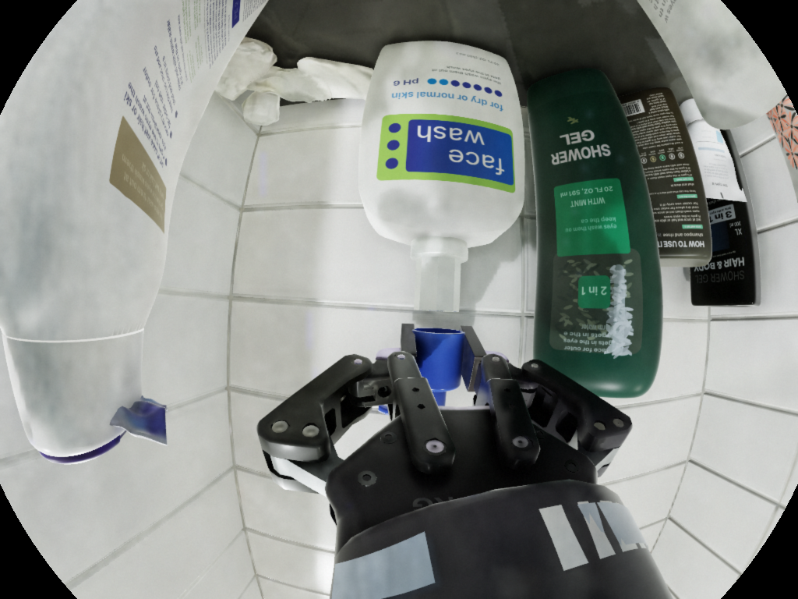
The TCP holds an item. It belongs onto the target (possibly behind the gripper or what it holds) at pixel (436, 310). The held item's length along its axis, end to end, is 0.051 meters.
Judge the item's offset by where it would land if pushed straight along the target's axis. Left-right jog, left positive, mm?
2 mm
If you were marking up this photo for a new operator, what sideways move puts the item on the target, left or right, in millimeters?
Left, 2 mm
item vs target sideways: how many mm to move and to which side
2 mm, left
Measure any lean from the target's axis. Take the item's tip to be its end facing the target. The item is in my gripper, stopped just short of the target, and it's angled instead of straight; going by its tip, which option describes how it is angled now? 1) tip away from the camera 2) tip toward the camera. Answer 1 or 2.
2
